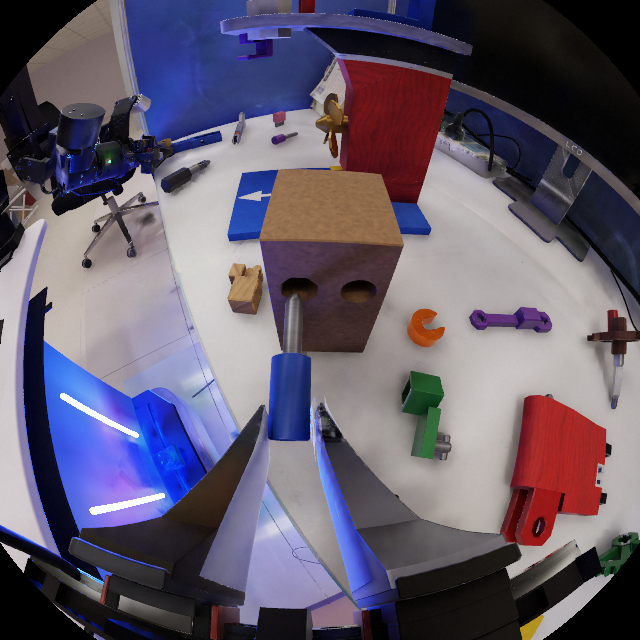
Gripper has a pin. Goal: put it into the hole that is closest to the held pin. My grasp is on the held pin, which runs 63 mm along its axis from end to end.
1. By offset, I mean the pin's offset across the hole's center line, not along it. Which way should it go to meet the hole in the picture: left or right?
Right
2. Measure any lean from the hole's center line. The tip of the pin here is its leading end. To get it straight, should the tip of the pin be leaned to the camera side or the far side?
Lean it 7° to the far side.
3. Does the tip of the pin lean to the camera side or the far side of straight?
It leans to the camera side, by 7°.
